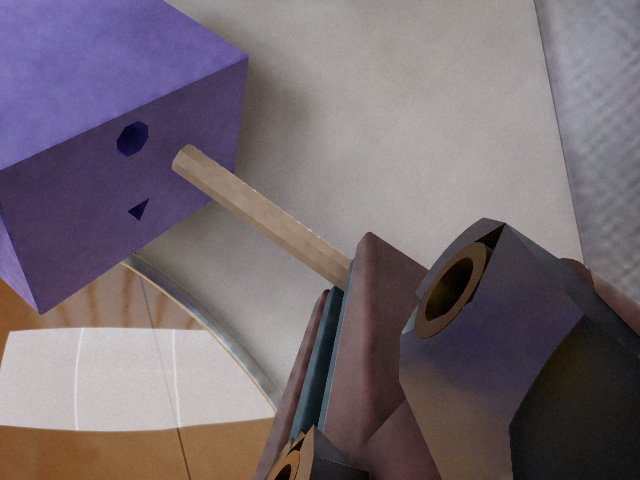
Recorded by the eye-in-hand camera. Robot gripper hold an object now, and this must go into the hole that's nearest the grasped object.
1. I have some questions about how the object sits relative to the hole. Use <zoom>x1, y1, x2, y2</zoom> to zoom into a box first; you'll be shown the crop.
<zoom>60, 60, 260, 260</zoom>
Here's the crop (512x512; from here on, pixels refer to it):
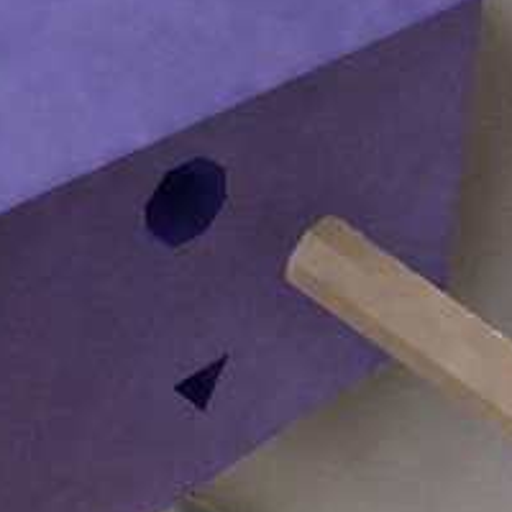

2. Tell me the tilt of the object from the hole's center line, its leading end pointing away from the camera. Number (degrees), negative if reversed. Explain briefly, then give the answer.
If it were straight, the object would be seen about 58° from end-on
It's seen about 69° from end-on
Its back end leans 69 - 58 = 11° away from the camera, so its leading end points towards the camera
=> -11

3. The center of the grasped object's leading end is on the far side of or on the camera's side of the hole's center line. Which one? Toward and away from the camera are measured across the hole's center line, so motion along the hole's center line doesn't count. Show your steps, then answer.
Leading end at [313, 248], hole at [187, 202]
Gap along the axis ≈ 13.8 mm
Pushed straight in, it lands at [194, 160]
Its miss has a component of 20.4 px towards the camera
Scale that way ≈ 7.85 px/mm
Offset = 20.4 / 7.85 = 2.6 mm
=> Camera's side
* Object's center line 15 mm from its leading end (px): [462, 355]
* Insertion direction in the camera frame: [-0.78, -0.57, 0.24]
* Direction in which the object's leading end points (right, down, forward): [-0.81, -0.58, 0.04]
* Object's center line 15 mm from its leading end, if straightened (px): [451, 351]
